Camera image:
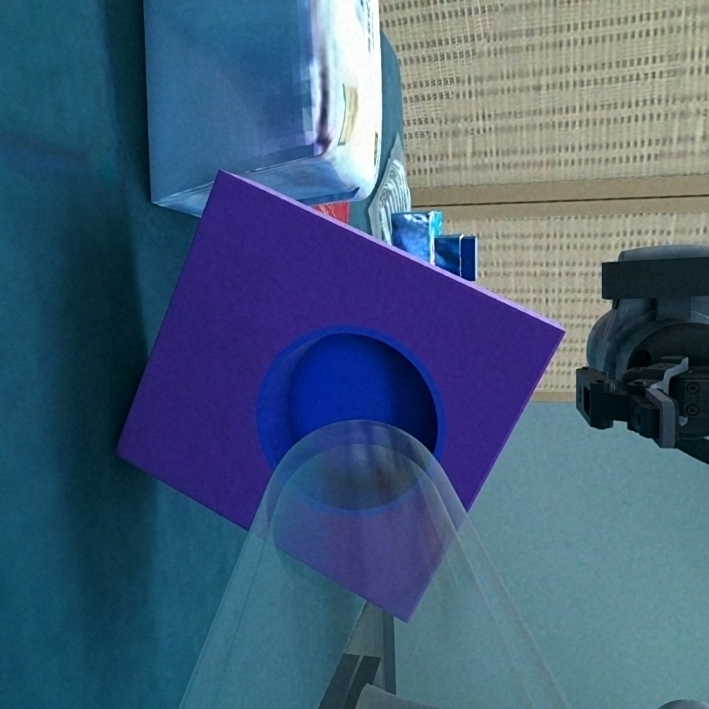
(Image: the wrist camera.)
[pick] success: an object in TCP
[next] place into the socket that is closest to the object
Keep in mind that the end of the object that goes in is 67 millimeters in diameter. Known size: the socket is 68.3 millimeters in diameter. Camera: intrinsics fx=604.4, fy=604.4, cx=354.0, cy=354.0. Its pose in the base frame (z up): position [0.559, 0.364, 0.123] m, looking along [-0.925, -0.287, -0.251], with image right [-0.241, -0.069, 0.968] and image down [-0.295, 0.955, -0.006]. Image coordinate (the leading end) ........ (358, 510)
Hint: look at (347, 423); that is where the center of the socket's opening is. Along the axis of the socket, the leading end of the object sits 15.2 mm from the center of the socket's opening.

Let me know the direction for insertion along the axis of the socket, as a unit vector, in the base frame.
[-0.91, -0.42, 0.00]
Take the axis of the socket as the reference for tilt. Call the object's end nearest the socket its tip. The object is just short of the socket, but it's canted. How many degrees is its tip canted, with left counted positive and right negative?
+15°
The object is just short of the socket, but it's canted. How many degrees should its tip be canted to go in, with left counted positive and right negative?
-15°
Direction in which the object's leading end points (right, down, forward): [-0.01, -0.11, 0.99]
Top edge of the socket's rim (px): (346, 333)
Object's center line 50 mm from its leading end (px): (362, 576)
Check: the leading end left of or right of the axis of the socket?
Right
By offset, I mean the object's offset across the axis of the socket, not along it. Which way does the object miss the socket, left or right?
right
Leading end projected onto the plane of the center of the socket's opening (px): (368, 494)
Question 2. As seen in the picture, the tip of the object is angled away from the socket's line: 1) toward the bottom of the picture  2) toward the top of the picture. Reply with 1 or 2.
1
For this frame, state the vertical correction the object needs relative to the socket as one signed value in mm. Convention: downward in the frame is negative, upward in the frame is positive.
+27.5 mm
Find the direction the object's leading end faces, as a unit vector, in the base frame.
[-0.88, -0.39, -0.26]
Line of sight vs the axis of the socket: 21°
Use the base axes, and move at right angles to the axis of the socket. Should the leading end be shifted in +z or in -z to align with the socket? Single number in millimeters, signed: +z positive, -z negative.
-7.2
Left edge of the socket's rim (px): (262, 417)
